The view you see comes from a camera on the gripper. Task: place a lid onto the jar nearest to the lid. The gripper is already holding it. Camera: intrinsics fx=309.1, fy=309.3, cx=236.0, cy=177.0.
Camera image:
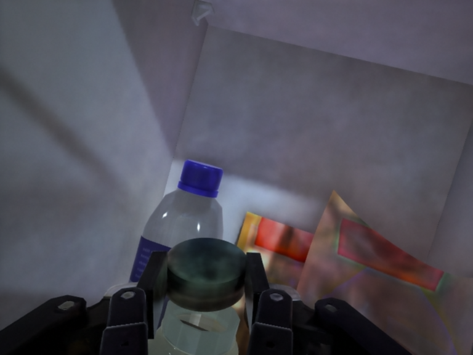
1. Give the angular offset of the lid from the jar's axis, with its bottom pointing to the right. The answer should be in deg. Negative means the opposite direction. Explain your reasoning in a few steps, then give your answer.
Bottom at [205, 282]
10 mm back along its center line: [206, 266]
If it were straight, that would be at [209, 265]
The difference has a component of 2.9 px to the left
At about 1.86 px/mm, that's 2.9 / 1.86 = 1.6 mm
Its upper end leans asin(1.6 / 10) = 9° that way, so its bottom points to the right
So: 9

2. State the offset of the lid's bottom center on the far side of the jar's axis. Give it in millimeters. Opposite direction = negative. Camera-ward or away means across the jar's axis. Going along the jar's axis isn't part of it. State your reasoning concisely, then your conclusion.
Bottom at [205, 282], jar at [204, 310]
Gap along the axis ≈ 12.2 mm
Pushed straight on, it lands at [199, 304]
Its miss has a component of 5.1 px further from the camera
Scale that way ≈ 0.94 px/mm
Offset = 5.1 / 0.94 = 5.4 mm
So: 5.4

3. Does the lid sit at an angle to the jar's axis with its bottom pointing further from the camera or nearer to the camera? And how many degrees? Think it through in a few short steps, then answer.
Bottom at [205, 282]
10 mm back along its center line: [206, 266]
If it were straight, that would be at [209, 265]
The difference has a component of 1.5 px nearer to the camera
At about 0.69 px/mm, that's 1.5 / 0.69 = 2.2 mm
Its upper end leans asin(2.2 / 10) = 13° that way, so its bottom points further from the camera
So: 13° further

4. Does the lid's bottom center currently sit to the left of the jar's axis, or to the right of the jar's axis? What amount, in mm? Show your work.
Bottom at [205, 282], jar at [204, 310]
Gap along the axis ≈ 12.2 mm
Pushed straight on, it lands at [199, 304]
Its miss has a component of 6.6 px to the left
Scale that way ≈ 1.87 px/mm
Offset = 6.6 / 1.87 = 3.5 mm
So: 3.5 mm left
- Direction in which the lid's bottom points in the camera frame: [-0.10, 0.95, 0.28]
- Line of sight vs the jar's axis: 62°
